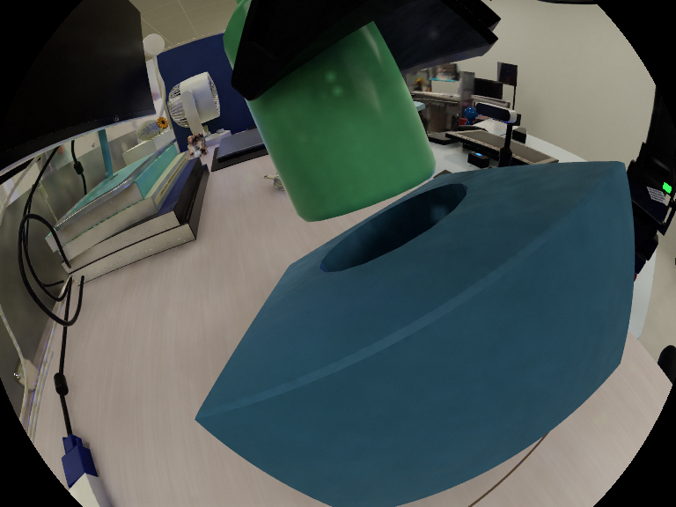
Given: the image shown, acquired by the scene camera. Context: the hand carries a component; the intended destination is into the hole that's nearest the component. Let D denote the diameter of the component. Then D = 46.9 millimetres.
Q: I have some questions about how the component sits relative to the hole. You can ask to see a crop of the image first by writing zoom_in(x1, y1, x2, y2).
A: zoom_in(250, 30, 570, 350)
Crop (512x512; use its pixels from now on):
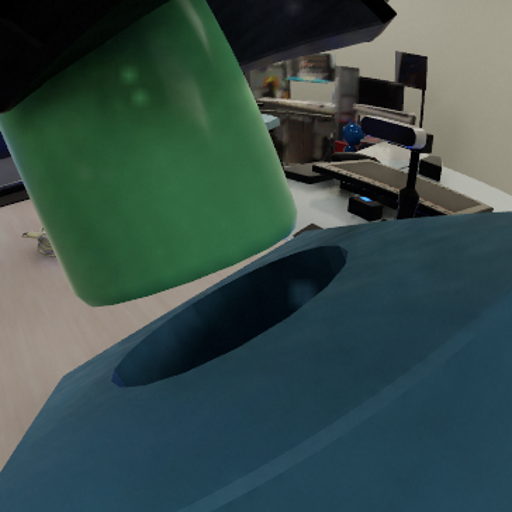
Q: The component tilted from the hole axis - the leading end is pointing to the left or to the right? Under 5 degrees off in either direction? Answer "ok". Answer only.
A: Left
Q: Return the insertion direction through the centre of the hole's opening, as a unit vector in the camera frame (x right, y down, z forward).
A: [0.52, 0.83, 0.20]
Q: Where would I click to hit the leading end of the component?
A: [187, 258]
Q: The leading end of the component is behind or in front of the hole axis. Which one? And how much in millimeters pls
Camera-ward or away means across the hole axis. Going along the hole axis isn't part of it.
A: 2.8 mm behind
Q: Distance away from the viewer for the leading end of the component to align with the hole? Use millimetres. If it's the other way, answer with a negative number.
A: -2.8
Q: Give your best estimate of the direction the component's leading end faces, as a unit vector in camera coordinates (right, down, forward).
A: [0.38, 0.86, 0.33]
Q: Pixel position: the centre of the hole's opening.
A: [225, 308]
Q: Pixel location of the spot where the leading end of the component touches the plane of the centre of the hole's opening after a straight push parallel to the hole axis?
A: [217, 309]
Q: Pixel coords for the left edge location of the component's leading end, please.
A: [83, 300]
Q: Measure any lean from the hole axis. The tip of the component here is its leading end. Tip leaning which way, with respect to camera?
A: Away from the camera.
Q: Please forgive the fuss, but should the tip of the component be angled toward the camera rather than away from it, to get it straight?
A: Yes
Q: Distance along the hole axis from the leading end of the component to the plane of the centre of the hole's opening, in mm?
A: 12.1 mm
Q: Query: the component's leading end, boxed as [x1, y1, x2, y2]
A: [81, 221, 297, 308]
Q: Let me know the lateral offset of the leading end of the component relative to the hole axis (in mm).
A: 3.1
